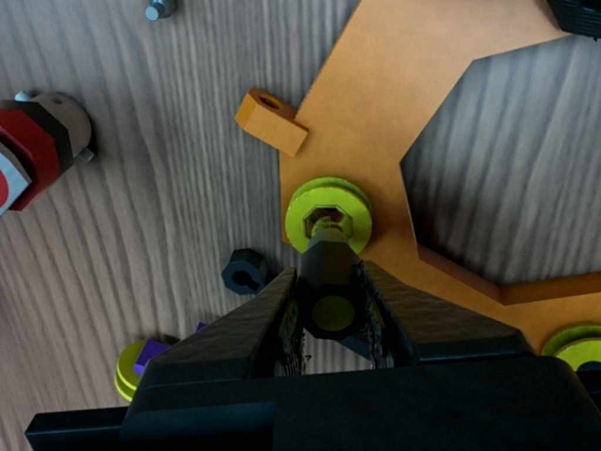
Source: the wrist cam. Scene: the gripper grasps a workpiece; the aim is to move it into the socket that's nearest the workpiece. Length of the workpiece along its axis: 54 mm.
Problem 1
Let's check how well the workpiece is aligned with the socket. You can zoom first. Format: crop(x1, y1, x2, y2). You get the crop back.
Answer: crop(270, 190, 400, 320)
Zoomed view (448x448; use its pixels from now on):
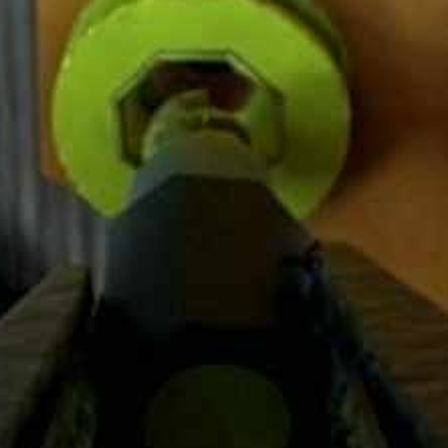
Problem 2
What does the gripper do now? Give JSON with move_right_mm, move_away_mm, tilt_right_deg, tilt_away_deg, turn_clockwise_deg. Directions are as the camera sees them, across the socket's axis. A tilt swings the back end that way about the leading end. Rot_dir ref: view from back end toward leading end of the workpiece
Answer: {"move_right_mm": 0.2, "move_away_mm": 0.0, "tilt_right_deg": -6, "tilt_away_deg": 3, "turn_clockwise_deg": 0}
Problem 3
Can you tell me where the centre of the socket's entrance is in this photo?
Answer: (199, 128)
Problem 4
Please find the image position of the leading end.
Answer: (196, 134)
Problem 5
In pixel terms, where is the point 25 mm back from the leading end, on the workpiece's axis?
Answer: (205, 250)
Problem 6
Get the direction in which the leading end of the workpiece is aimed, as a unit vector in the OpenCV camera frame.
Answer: [0.01, -0.46, 0.89]
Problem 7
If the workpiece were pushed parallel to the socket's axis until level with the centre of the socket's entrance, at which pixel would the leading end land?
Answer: (197, 128)
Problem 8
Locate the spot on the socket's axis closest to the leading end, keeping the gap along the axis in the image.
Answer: (198, 134)
